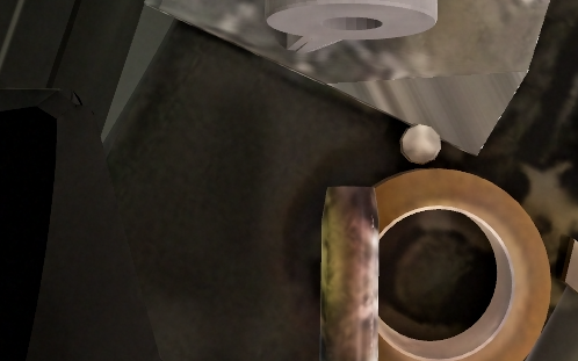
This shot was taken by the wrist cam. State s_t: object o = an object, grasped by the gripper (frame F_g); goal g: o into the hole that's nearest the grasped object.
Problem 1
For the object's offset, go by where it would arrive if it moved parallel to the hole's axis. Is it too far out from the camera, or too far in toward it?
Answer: Too far out from the camera, 2.7 mm.

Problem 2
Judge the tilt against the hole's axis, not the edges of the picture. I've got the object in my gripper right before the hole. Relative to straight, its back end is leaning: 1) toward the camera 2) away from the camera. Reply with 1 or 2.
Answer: 1

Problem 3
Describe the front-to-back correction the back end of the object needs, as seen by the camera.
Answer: Leaning away from the camera
